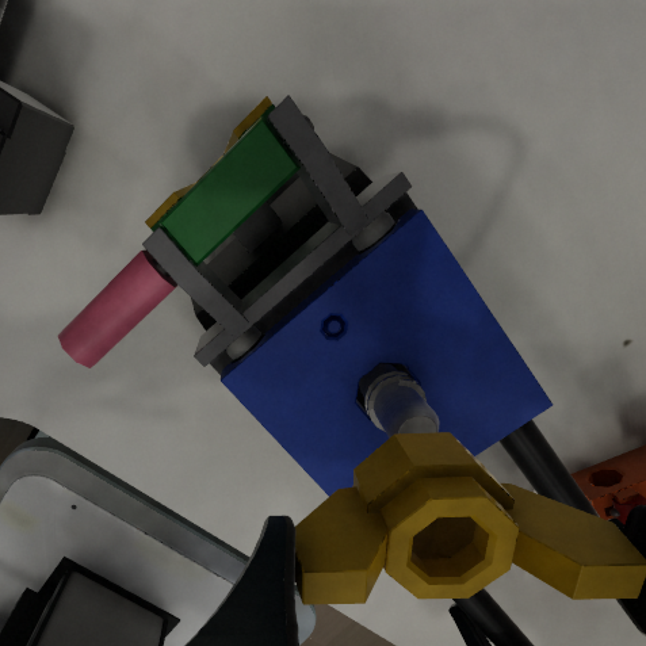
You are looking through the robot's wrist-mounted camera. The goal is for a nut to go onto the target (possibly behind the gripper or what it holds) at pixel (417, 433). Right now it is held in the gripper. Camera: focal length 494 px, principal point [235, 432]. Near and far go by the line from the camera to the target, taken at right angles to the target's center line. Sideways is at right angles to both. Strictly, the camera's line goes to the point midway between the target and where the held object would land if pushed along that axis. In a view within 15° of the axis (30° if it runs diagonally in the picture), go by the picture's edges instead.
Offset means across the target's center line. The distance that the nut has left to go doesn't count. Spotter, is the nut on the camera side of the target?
No
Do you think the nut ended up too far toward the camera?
No
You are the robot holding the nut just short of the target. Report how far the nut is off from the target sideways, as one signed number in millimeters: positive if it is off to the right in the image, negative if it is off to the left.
-9.2 mm
